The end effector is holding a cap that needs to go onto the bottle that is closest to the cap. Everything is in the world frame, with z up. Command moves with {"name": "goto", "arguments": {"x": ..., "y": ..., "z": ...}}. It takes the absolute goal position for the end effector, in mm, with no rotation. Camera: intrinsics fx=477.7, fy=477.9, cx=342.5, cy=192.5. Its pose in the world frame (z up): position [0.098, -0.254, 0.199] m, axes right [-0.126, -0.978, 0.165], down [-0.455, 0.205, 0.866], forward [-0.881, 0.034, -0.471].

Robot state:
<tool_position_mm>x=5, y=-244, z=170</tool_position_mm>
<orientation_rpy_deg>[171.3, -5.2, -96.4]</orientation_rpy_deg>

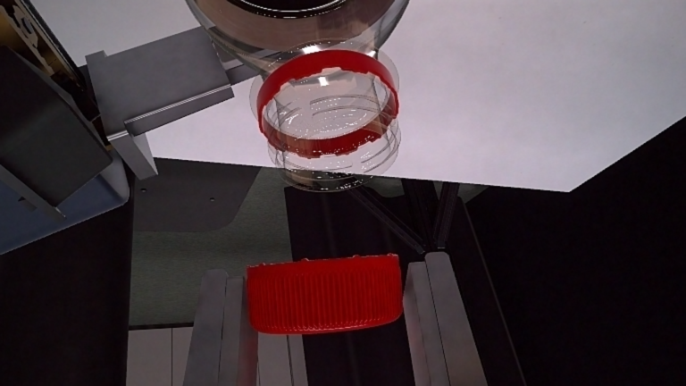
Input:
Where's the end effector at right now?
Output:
x=5, y=-244, z=170

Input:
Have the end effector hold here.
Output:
{"name": "goto", "arguments": {"x": 5, "y": -244, "z": 170}}
